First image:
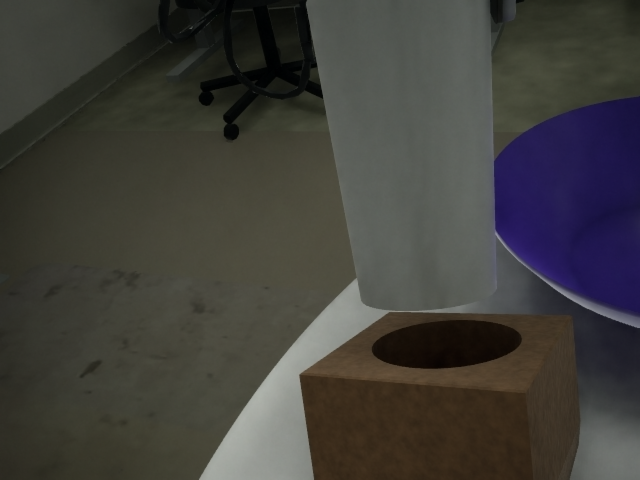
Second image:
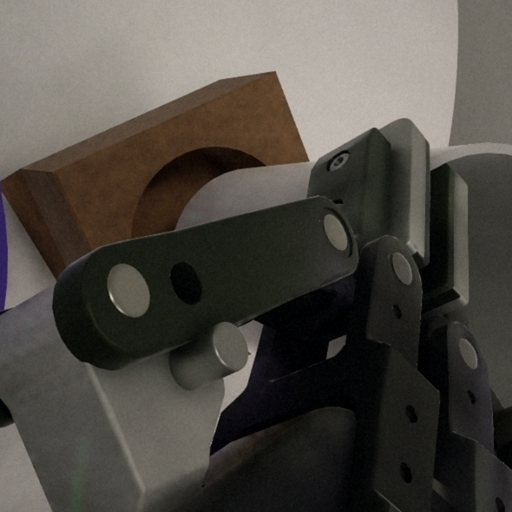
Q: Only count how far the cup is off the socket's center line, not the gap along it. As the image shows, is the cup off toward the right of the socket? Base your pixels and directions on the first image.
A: No
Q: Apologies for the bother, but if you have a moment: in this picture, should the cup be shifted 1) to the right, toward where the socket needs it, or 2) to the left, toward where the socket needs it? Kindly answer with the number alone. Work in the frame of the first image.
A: 1
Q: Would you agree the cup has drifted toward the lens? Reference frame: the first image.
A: No
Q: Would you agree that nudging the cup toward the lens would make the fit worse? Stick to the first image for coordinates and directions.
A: No
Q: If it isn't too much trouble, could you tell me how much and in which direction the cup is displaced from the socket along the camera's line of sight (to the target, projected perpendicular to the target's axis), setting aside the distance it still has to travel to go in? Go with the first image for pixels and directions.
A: 0.7 mm away from the camera
